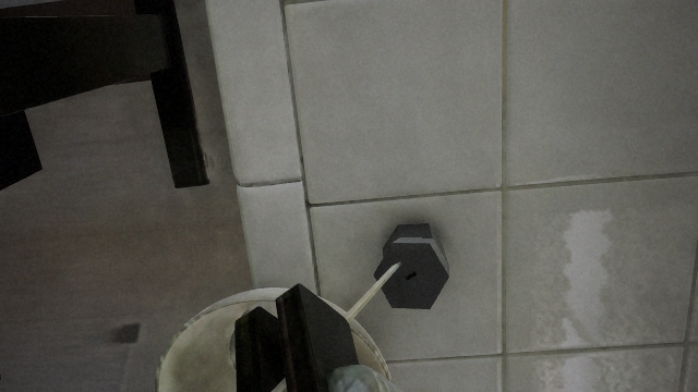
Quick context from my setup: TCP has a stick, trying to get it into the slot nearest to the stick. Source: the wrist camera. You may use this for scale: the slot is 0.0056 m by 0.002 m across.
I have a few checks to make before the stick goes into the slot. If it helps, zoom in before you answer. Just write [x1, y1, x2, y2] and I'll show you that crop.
[340, 220, 450, 330]
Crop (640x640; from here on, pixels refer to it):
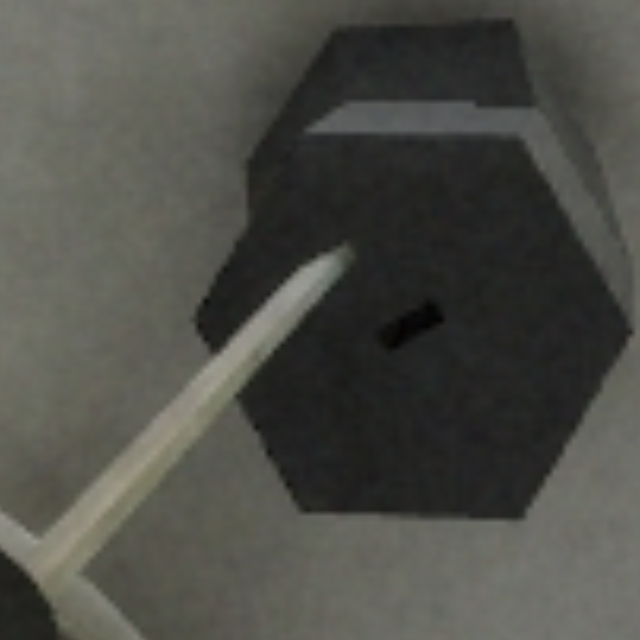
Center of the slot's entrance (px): [409, 326]
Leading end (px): [326, 263]
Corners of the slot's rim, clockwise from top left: [374, 332], [433, 299], [445, 320], [386, 353]
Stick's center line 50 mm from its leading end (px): [203, 398]
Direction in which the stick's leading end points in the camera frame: [0.25, -0.05, 0.97]
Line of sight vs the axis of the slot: 8 deg
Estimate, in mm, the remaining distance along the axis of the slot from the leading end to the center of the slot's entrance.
Unclear from nearly end-on: roughly 0 to 23 mm. A side view would settle it.
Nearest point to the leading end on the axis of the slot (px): [405, 334]
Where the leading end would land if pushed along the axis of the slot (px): [332, 257]
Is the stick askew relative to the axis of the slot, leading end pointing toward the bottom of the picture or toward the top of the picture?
Up
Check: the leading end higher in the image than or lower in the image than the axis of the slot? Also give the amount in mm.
Higher, 5.5 mm
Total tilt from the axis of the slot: 5 deg
